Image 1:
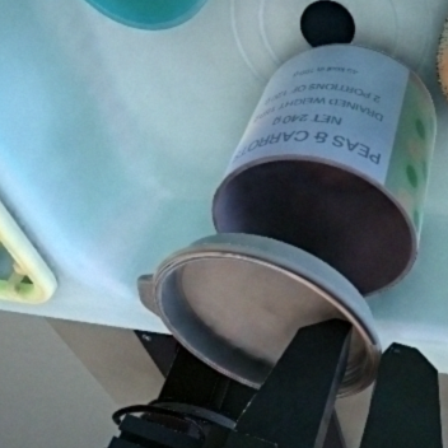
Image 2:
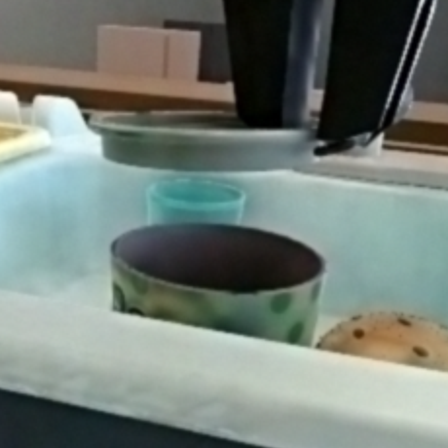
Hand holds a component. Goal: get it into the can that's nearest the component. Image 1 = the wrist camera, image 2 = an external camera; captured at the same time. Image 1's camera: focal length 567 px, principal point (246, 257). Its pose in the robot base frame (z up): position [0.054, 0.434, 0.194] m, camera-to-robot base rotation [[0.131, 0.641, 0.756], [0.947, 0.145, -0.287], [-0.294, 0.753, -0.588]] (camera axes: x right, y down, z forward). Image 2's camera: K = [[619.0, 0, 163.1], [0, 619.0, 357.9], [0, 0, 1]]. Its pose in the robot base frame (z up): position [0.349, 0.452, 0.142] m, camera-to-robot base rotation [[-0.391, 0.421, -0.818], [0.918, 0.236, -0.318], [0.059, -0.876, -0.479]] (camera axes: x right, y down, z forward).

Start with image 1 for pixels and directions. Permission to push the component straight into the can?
Not yet. Tilt the component's back end 4 deg to the right, pivoting on its leading end. Move the component 4.4 mm to the right and 2.4 mm toward the viewer. Then push it straight in.

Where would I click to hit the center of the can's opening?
(310, 236)

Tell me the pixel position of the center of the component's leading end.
(270, 308)

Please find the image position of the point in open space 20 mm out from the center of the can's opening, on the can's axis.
(293, 288)

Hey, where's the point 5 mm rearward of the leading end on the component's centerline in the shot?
(264, 322)

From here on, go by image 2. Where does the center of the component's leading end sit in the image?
(209, 155)

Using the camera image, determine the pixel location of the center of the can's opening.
(218, 252)

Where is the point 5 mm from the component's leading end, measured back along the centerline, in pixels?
(210, 136)

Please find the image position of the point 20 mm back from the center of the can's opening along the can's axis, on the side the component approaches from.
(225, 183)

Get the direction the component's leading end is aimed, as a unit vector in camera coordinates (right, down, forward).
[-0.01, 0.90, 0.43]

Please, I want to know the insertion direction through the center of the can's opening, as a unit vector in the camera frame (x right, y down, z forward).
[-0.06, 0.88, 0.48]

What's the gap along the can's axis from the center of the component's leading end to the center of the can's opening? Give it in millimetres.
26.9 mm

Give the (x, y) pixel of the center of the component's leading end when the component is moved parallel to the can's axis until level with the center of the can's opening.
(200, 250)

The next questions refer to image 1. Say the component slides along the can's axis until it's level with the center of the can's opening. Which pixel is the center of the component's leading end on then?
(294, 237)
